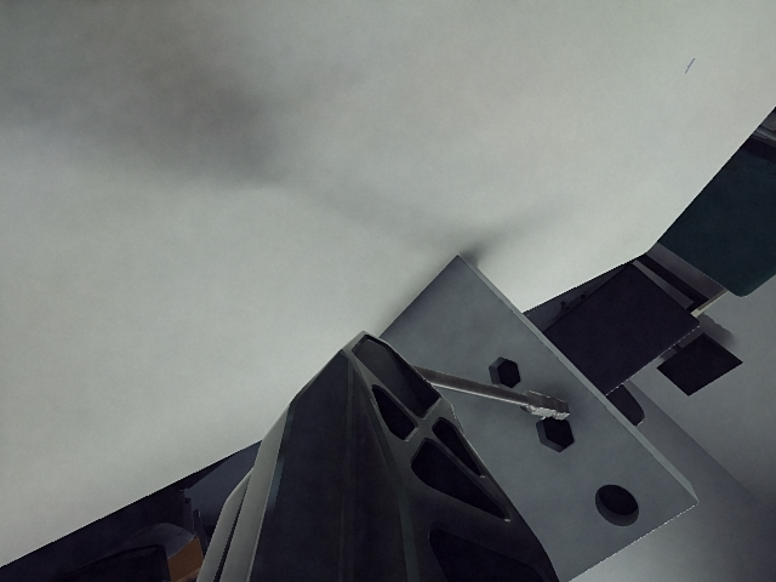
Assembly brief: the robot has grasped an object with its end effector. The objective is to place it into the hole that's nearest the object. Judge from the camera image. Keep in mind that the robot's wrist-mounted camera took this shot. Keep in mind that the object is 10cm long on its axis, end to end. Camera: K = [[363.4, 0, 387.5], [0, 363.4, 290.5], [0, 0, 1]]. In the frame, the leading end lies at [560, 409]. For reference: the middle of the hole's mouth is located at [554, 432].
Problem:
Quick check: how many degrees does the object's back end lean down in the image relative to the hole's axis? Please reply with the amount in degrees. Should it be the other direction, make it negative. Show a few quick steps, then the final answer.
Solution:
Leading end at [560, 409]
50 mm back along its center line: [487, 391]
If it were straight, that would be at [524, 424]
The difference has a component of 31.0 px up in the image
At about 4.13 px/mm, that's 31.0 / 4.13 = 7.5 mm
Its back end leans asin(7.5 / 50) = 9° that way, so its leading end points down in the image
Final answer: -9
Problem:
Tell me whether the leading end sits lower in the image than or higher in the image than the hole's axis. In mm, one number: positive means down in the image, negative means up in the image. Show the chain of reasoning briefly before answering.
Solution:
Leading end at [560, 409], hole at [554, 432]
Gap along the axis ≈ 3.0 mm
Pushed straight in, it lands at [562, 408]
Its miss has a component of 24.3 px up in the image
Scale that way ≈ 2.94 px/mm
Offset = 24.3 / 2.94 = 8.3 mm
Final answer: -8.3
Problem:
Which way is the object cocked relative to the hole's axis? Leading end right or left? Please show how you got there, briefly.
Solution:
Leading end at [560, 409]
50 mm back along its center line: [487, 391]
If it were straight, that would be at [524, 424]
The difference has a component of 35.5 px left
At about 3.96 px/mm, that's 35.5 / 3.96 = 9.0 mm
Its back end leans asin(9.0 / 50) = 10° that way, so its leading end points right
Final answer: Right
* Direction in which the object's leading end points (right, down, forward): [0.69, 0.31, 0.65]
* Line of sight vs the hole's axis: 13°
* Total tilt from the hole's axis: 14°
